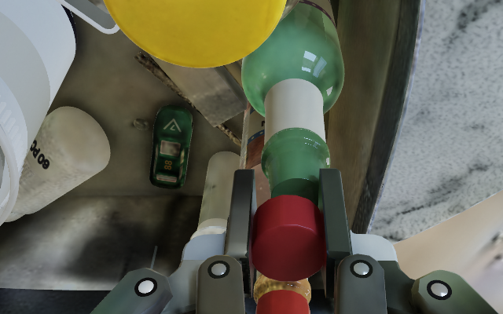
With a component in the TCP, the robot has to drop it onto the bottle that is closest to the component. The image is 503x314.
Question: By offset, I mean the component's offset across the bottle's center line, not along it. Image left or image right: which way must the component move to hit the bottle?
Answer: Image right
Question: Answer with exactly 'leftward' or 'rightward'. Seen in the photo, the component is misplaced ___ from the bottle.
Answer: leftward
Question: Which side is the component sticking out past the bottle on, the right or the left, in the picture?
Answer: left
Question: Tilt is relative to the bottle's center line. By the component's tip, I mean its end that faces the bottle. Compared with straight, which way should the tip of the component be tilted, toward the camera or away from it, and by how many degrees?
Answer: Toward the camera, 5°
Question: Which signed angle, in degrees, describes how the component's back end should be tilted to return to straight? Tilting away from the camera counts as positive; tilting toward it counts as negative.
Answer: +5°
